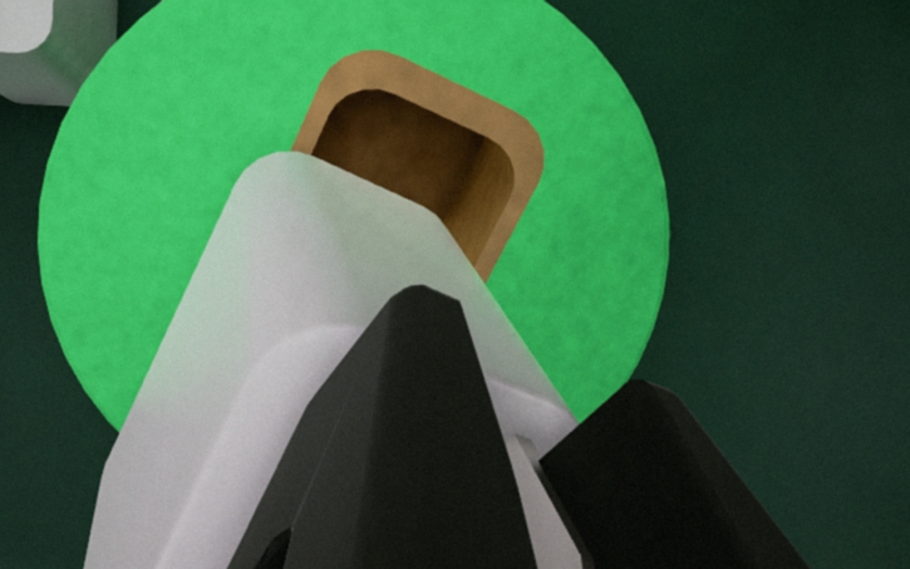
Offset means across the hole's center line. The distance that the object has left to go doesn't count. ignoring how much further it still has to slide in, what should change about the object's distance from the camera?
make it farther
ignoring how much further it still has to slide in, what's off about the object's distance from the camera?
it's too close
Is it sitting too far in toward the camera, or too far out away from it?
Too far in toward the camera
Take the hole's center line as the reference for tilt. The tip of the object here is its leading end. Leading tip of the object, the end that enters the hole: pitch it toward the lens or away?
Toward the lens
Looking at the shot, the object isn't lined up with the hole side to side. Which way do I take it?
Right
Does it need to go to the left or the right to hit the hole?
right
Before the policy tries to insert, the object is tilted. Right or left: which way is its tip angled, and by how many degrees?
Left, 6 degrees
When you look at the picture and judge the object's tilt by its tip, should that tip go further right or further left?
The tip should go further right.
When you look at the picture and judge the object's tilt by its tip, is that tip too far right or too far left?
The tip is too far left.
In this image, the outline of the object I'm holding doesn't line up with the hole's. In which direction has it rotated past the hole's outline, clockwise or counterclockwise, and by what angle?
Clockwise, 2°.
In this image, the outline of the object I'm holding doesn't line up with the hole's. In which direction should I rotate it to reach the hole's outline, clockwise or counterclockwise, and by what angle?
Counterclockwise, 2°.
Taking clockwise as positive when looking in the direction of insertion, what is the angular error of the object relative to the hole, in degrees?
2°
